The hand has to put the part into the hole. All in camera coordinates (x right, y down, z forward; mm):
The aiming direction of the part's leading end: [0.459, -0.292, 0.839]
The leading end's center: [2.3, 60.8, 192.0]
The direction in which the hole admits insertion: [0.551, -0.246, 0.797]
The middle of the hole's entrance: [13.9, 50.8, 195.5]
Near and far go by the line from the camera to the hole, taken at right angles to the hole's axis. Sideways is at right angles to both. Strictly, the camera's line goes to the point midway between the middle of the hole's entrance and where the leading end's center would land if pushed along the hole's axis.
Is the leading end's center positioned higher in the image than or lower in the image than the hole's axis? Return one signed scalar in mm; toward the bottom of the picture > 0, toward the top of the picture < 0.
0.4
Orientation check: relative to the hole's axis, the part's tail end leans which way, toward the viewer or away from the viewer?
toward
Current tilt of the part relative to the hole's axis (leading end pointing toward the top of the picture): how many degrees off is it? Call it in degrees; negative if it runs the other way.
6
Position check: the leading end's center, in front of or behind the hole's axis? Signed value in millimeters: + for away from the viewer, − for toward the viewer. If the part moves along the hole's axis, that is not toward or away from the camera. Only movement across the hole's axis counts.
10.5
